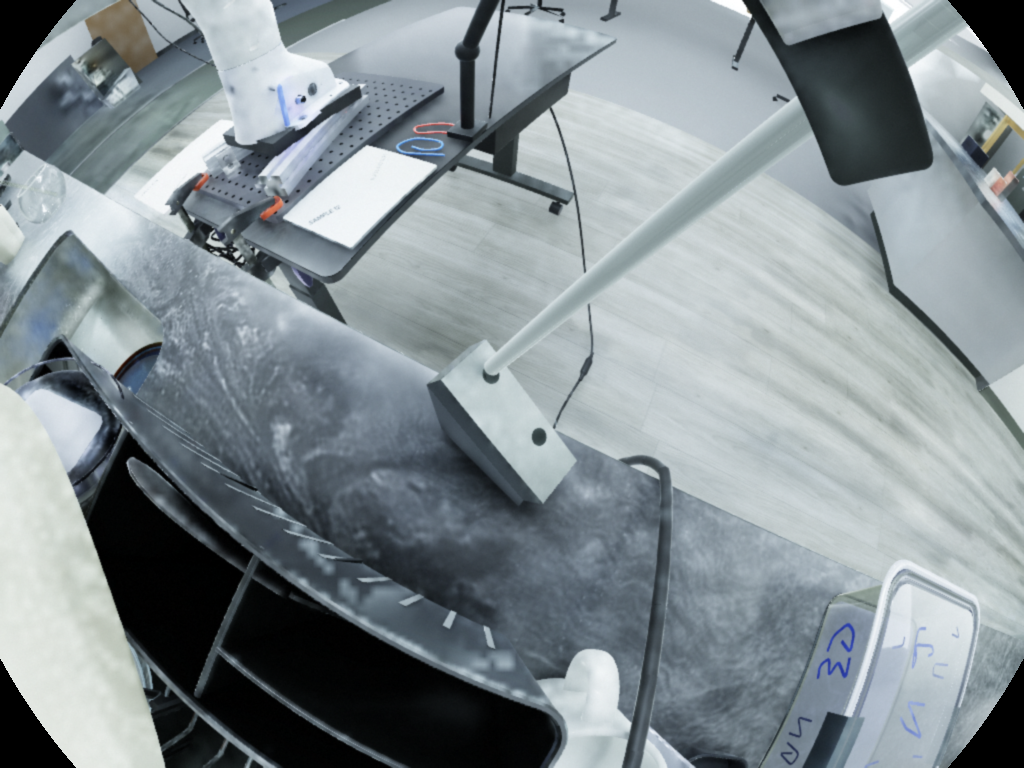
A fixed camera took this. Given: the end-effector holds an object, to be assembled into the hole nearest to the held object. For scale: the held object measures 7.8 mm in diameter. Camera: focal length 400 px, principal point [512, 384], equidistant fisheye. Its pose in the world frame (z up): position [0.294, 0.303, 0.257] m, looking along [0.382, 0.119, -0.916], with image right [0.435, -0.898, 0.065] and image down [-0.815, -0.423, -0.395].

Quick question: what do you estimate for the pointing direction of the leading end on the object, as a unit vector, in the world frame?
[-0.05, 0.35, -0.94]

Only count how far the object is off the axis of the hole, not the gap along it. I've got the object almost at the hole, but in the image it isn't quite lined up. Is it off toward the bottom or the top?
top

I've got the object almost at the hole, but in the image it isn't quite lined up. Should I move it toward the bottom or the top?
bottom

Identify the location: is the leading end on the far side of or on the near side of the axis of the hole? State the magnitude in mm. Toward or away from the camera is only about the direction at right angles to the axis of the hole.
Near side, 1.3 mm

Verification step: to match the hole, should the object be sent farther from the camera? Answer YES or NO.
YES

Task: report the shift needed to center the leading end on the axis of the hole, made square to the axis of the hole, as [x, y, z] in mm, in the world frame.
[-1.0, -2.7, -1.6]

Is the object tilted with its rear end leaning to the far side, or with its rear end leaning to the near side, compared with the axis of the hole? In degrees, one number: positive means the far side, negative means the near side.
-5

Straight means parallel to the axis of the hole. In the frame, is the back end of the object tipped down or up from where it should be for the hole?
up

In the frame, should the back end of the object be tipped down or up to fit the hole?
down
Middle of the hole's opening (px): [491, 374]
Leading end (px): [491, 367]
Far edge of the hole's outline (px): [499, 371]
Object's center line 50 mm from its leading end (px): [539, 327]
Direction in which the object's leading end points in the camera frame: [-0.40, 0.26, 0.88]
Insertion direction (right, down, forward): [-0.52, 0.12, 0.84]
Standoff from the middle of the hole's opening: 4.7 mm
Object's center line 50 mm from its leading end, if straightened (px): [556, 347]
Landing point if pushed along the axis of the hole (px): [487, 368]
